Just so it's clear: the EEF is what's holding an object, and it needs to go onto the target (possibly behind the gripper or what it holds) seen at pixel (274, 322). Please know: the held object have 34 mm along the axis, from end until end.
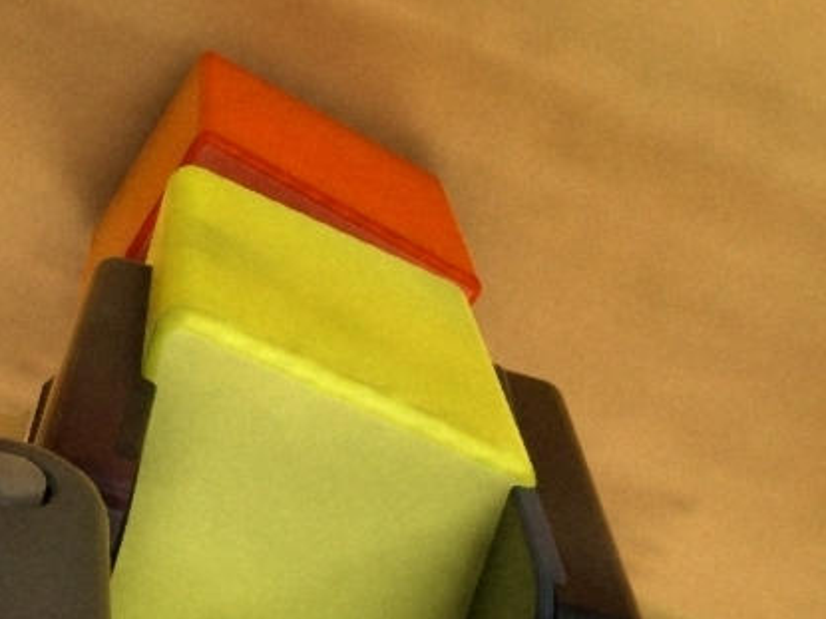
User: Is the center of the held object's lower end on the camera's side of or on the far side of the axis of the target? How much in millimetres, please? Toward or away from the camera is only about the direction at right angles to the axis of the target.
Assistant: 3.7 mm to the camera's side
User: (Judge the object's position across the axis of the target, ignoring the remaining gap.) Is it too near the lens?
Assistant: Yes
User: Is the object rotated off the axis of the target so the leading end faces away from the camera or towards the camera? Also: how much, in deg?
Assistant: 1.4 degrees away
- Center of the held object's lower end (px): [278, 368]
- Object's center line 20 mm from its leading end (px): [285, 475]
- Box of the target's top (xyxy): [64, 127, 491, 505]
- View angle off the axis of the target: 24.3 degrees
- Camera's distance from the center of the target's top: 16.5 cm
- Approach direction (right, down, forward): [0.06, -0.29, 0.96]
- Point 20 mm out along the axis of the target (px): [282, 415]
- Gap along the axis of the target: 18.0 mm
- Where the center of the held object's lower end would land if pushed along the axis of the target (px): [271, 289]
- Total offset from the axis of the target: 3.7 mm
